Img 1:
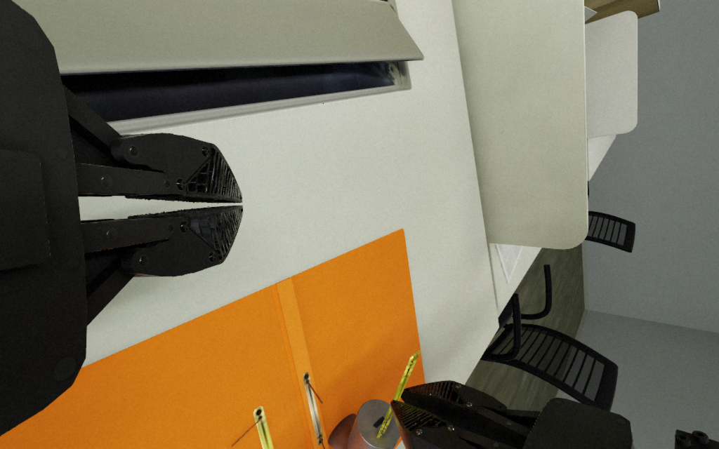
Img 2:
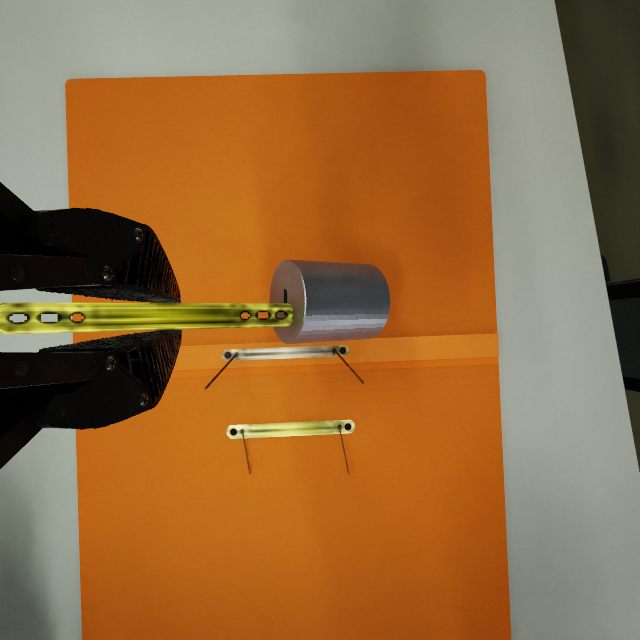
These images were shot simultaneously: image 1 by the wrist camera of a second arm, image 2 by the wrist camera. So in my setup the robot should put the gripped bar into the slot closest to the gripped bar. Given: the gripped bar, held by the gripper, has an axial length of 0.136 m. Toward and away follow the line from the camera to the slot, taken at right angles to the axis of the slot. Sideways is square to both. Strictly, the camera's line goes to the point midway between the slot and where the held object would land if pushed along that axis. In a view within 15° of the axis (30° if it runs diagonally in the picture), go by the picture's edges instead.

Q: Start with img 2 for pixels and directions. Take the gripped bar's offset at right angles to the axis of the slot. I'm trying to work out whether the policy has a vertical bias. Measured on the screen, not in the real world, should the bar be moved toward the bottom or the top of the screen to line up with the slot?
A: Top

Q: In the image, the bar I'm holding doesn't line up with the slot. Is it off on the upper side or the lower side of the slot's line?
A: lower

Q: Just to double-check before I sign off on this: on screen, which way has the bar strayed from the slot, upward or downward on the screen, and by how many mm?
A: Downward, 8 mm

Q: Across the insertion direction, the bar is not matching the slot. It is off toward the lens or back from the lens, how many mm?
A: Toward the lens, 10 mm.
